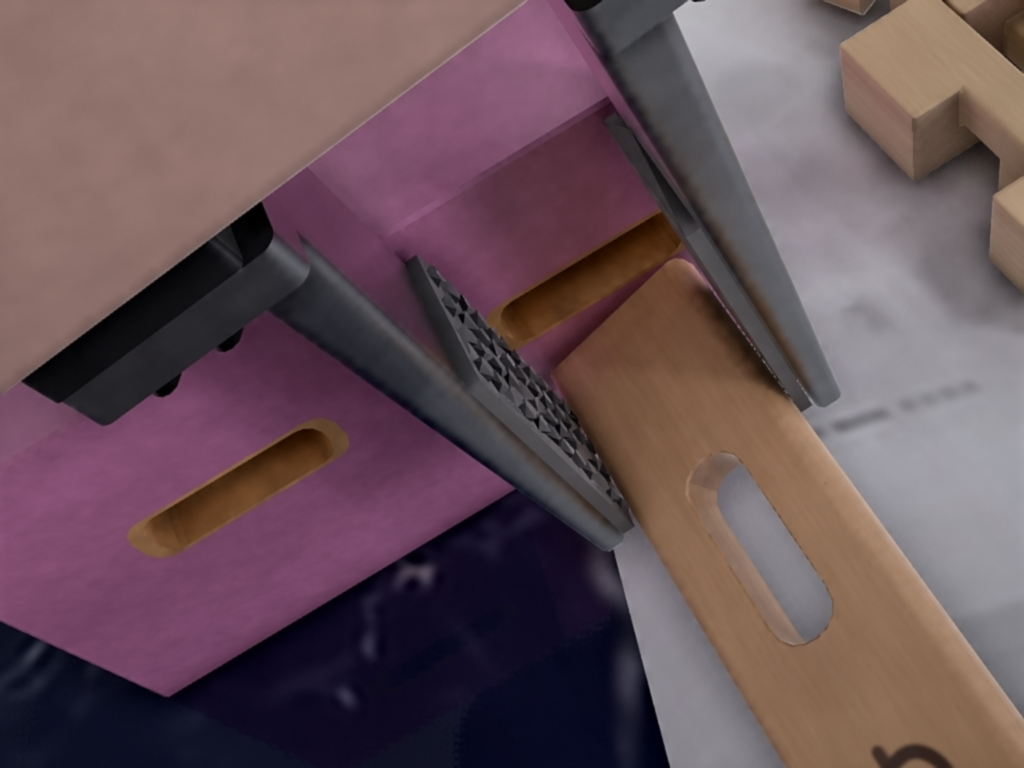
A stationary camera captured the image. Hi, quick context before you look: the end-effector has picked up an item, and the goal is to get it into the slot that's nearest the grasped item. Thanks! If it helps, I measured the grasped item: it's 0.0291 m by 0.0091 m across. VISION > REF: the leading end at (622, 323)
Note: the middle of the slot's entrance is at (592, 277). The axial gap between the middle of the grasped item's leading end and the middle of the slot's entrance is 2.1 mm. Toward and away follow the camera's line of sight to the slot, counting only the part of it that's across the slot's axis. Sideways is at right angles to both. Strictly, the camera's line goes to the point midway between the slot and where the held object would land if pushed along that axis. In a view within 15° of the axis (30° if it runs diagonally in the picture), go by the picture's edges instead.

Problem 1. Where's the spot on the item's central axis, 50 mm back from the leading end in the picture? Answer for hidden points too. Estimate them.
(789, 576)
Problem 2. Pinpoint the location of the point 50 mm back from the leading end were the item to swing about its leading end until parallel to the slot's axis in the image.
(791, 578)
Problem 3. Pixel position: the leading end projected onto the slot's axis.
(598, 286)
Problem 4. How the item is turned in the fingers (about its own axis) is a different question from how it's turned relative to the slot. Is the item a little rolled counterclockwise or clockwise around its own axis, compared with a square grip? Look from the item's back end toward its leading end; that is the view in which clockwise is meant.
counterclockwise
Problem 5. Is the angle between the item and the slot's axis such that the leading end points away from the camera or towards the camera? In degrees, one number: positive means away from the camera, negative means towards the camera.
1
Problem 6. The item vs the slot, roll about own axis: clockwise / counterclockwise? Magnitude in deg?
counterclockwise, 23°
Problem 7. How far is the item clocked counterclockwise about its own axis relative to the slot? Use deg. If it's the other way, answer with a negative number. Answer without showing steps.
23
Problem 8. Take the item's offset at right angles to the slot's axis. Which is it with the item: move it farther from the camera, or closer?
Move it closer to the camera, 12.7 mm.
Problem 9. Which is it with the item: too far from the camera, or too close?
Too far from the camera, 12.7 mm.
